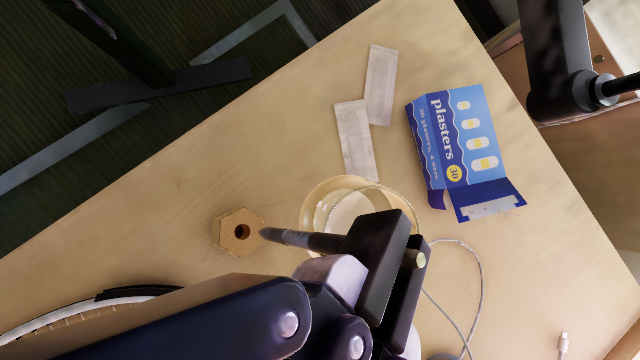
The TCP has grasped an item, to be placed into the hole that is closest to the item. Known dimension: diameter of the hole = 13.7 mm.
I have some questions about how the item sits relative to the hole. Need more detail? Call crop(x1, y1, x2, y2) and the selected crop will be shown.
crop(200, 170, 300, 270)
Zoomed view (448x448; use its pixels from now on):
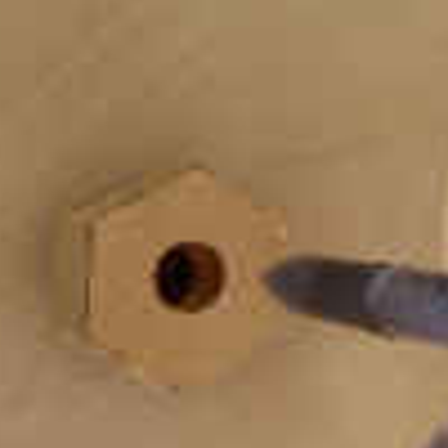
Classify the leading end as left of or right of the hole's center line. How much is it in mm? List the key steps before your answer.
Leading end at (264, 278), hole at (190, 276)
Gap along the axis ≈ 32.3 mm
Pushed straight in, it lands at (212, 275)
Its miss has a component of 21.6 px right
Scale that way ≈ 5.25 px/mm
Offset = 21.6 / 5.25 = 4.1 mm
Answer: 4.1 mm right
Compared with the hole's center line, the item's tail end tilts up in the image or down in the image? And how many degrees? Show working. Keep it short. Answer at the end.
Leading end at (264, 278)
50 mm back along its center line: (394, 300)
If it were straight, that would be at (381, 284)
The difference has a component of 15.8 px down in the image
At about 7.73 px/mm, that's 15.8 / 7.73 = 2.0 mm
Its tail end leans asin(2.0 / 50) = 2° that way, so its leading end points up in the image
Answer: 2° down
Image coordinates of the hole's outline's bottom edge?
(188, 313)
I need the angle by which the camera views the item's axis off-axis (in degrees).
20
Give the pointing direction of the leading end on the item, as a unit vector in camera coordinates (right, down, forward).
[-0.54, 0.11, 0.83]
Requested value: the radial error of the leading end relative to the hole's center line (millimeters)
4.1
